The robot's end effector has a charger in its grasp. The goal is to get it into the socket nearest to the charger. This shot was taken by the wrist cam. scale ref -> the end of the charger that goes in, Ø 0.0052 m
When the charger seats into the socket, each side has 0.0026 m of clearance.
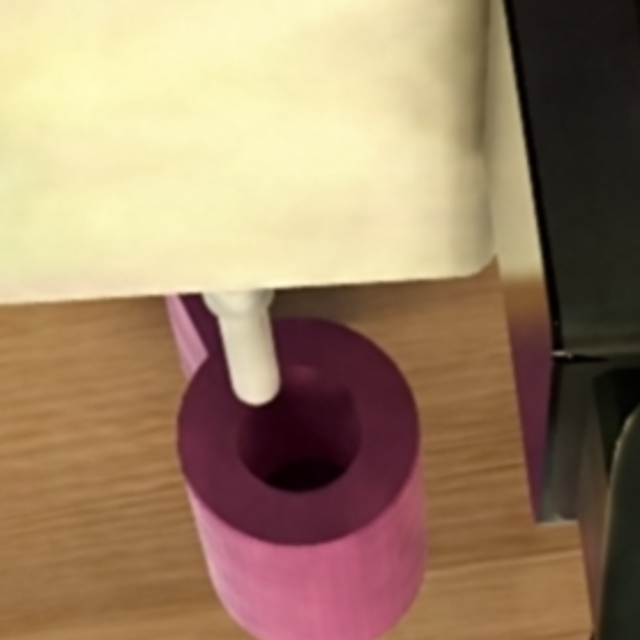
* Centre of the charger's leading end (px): (256,381)
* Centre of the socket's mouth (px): (297,428)
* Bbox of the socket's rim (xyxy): [232, 366, 362, 491]
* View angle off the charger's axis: 23.4°
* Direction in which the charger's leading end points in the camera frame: [0.13, 0.61, 0.79]
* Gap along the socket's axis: 4.8 mm
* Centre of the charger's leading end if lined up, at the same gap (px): (293,403)
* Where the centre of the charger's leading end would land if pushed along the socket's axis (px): (260,406)

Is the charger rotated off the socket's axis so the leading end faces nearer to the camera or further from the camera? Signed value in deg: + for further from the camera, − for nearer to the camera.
+0.3

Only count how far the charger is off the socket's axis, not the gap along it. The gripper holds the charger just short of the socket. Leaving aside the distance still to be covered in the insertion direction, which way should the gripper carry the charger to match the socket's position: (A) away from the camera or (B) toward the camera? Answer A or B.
B
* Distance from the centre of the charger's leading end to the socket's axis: 3.4 mm
